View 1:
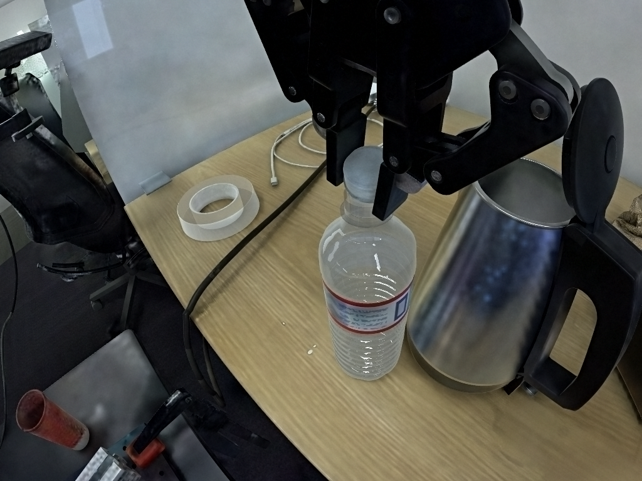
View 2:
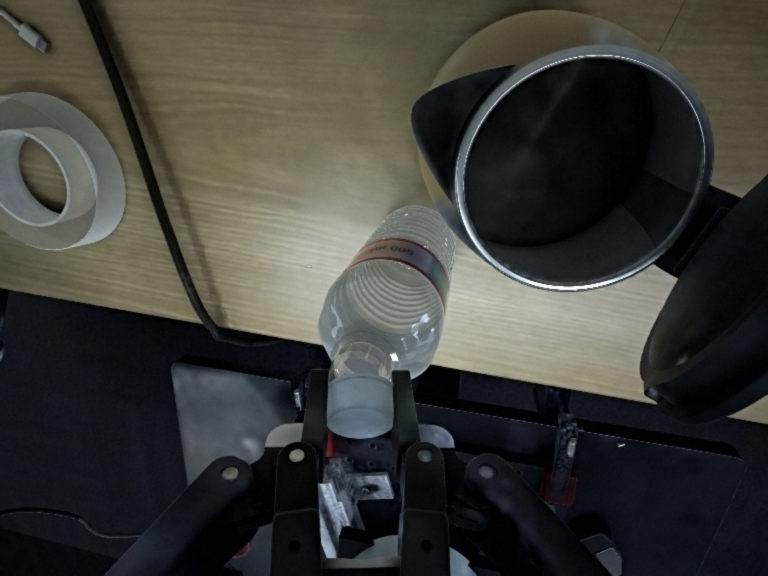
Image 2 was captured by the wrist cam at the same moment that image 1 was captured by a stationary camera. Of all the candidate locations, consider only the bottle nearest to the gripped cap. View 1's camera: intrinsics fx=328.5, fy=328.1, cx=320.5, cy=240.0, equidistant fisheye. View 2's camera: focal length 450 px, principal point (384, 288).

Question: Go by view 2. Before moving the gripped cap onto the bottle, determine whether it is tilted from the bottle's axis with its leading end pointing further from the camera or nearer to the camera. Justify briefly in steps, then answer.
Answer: Leading end at (360, 394)
10 mm back along its center line: (360, 417)
If it were straight, that would be at (354, 410)
The difference has a component of 5.7 px further from the camera
At about 2.11 px/mm, that's 5.7 / 2.11 = 2.7 mm
Its rear end leans asin(2.7 / 10) = 16° that way, so its leading end points nearer to the camera
So: nearer
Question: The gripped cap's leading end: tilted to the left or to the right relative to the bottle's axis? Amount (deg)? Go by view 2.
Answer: 18 deg left
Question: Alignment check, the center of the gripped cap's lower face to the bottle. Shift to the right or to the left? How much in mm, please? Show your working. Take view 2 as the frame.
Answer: Leading end at (360, 394), bottle at (358, 377)
Gap along the axis ≈ 10.3 mm
Pushed straight on, it lands at (366, 379)
Its miss has a component of 8.6 px to the right
Scale that way ≈ 2.43 px/mm
Offset = 8.6 / 2.43 = 3.5 mm
So: 3.5 mm left
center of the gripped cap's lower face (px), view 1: (371, 178)
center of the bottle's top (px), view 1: (366, 192)
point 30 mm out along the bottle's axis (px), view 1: (364, 142)
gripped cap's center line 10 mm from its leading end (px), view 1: (370, 168)
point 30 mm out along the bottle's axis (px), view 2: (337, 425)
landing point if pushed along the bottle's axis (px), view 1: (371, 194)
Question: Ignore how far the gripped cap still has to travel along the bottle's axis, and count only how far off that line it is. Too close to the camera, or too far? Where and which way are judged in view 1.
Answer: Too close.
